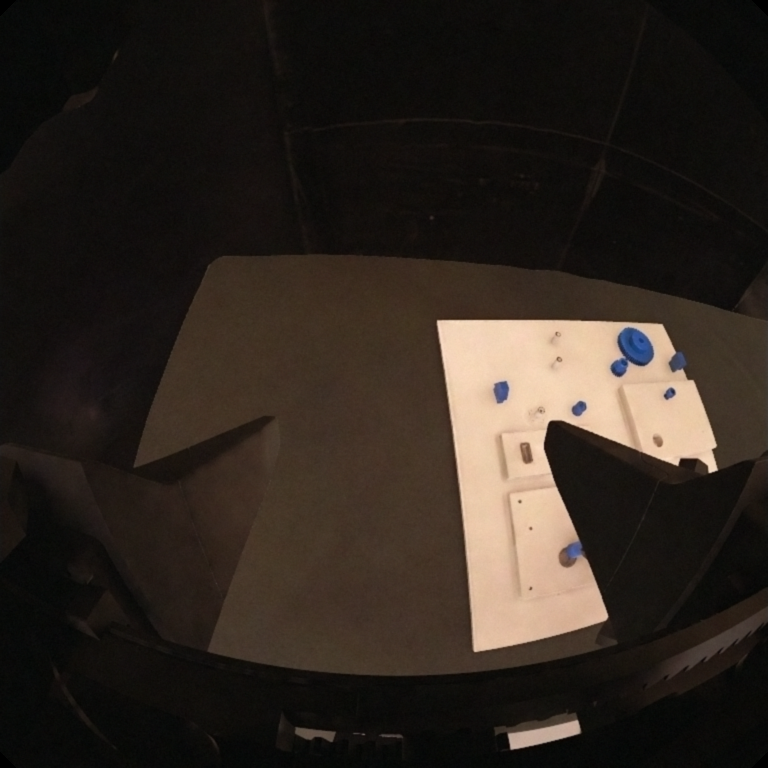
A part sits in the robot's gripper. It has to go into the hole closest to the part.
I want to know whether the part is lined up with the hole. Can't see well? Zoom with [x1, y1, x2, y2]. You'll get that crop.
[530, 510, 630, 610]
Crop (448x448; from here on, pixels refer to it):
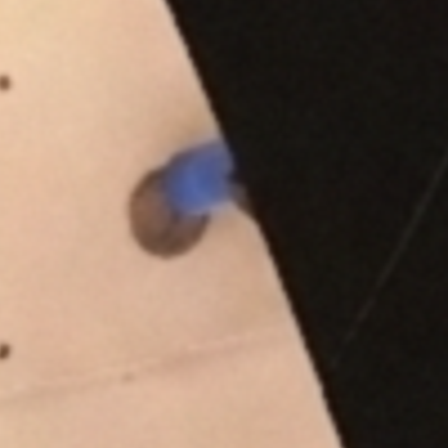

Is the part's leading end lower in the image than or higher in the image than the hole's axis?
Higher

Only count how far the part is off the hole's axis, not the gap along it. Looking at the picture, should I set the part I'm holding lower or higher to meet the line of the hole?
lower

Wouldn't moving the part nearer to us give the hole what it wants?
Yes

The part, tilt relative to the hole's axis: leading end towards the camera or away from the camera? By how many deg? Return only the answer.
4 degrees towards

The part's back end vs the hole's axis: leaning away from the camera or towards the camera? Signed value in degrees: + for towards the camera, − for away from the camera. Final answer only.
-4

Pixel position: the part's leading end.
(190, 181)

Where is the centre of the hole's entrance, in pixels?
(169, 212)

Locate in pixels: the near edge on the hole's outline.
(136, 218)

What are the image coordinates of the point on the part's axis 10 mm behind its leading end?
(213, 174)

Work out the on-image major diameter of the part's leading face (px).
68

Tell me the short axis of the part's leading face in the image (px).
58

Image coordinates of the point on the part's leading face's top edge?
(186, 147)

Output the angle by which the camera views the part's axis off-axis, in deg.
32

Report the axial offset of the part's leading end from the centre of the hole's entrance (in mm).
5.4

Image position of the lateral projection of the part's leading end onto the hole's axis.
(179, 210)

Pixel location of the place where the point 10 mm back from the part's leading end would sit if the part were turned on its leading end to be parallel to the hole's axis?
(211, 177)
